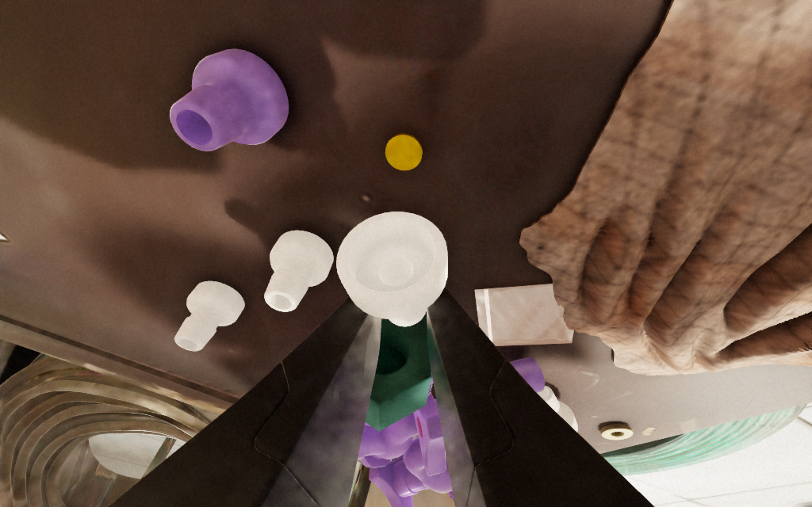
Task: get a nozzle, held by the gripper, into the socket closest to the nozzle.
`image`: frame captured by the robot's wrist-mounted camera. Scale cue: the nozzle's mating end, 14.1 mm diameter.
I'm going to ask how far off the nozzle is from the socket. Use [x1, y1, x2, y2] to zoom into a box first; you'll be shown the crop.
[210, 110, 520, 420]
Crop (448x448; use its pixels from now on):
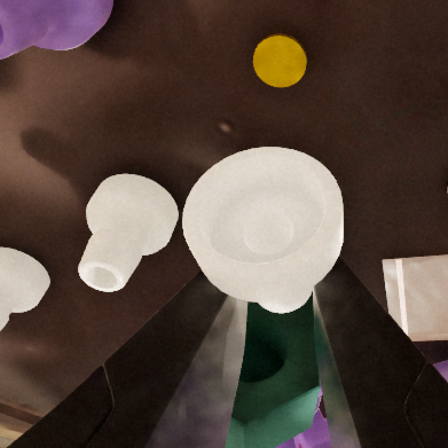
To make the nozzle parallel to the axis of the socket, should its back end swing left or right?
right
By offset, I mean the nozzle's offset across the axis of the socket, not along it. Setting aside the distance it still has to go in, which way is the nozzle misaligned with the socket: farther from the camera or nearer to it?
Nearer
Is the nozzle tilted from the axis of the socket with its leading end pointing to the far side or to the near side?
far side
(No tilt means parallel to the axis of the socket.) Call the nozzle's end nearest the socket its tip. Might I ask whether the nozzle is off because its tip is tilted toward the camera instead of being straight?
No
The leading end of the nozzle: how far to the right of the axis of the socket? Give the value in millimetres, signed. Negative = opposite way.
+7
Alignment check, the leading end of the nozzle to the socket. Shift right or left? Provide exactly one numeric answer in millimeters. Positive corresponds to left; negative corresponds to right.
+7
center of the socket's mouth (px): [250, 346]
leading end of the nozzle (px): [283, 285]
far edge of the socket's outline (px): [252, 314]
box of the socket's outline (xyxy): [211, 314, 288, 382]
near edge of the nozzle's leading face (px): [283, 315]
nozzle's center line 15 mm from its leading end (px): [272, 248]
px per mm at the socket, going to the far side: 3.5
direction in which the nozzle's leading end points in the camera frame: [0.12, 0.57, 0.81]
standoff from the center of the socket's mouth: 31 mm
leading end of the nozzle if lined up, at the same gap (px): [251, 263]
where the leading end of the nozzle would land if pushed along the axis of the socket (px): [275, 367]
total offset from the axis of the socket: 9 mm
